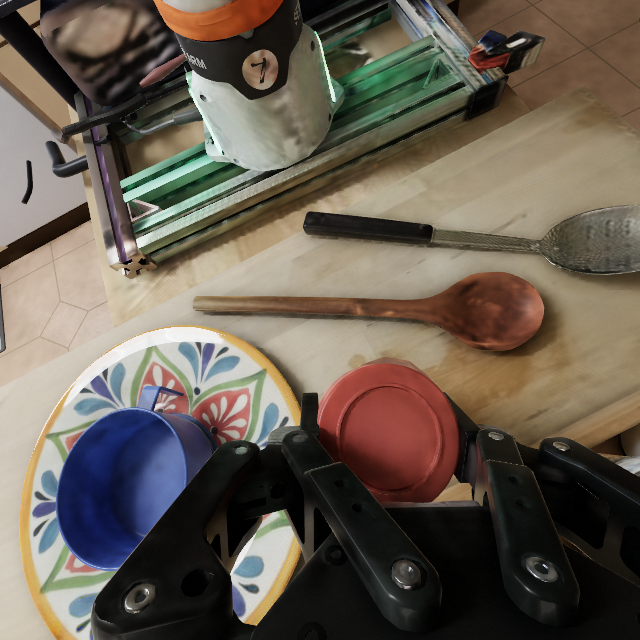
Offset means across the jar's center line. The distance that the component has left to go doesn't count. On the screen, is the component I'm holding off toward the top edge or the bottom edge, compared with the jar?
bottom

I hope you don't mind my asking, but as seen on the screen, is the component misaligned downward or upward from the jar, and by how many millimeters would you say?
Downward, 13.5 mm

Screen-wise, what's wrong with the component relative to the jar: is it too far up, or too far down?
It's too far down on the screen.

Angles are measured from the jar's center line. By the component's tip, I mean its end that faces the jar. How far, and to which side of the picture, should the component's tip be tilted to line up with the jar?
13° to the right

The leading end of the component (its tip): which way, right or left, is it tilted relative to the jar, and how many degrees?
Left, 13°

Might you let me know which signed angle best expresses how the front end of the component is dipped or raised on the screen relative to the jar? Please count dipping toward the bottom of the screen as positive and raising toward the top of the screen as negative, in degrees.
-7°

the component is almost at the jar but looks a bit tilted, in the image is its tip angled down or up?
its tip is angled up.

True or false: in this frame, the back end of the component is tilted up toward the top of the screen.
False

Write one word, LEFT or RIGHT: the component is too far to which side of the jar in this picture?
LEFT

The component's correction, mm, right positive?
4.9 mm
